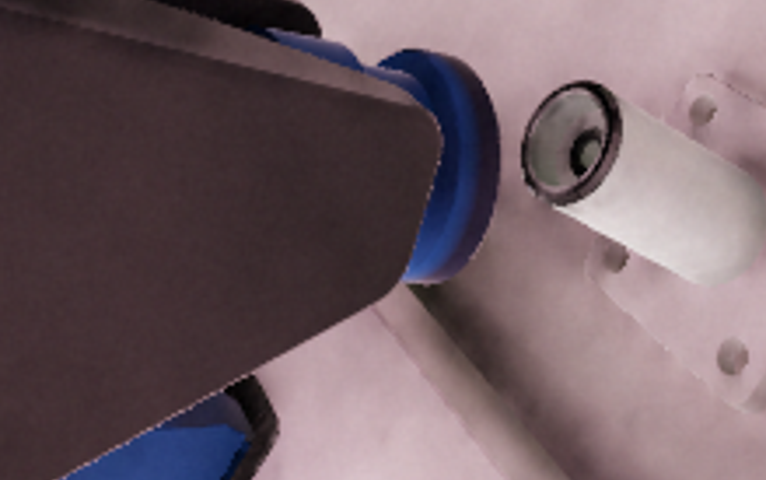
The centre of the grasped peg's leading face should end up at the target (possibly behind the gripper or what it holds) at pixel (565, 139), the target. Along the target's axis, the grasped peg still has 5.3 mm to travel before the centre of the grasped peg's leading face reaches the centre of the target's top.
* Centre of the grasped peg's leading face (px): (437, 166)
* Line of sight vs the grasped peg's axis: 55 degrees
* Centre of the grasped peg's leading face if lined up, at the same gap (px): (506, 105)
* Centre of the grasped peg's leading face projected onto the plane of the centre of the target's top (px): (495, 197)

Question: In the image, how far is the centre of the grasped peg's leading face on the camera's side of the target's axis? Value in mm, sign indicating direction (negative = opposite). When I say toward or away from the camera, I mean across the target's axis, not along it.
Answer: -3.6

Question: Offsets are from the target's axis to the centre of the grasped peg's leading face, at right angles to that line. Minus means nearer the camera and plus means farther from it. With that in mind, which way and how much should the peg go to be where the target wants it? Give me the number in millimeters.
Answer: -3.6 mm

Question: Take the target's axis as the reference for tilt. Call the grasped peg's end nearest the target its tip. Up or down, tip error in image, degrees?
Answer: Up 15°

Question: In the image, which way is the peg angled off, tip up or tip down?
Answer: Tip up

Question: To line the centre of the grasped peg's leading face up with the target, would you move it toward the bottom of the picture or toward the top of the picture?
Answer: Up

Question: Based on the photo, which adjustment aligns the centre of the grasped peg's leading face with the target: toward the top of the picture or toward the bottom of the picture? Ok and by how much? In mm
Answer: Up, 5.5 mm
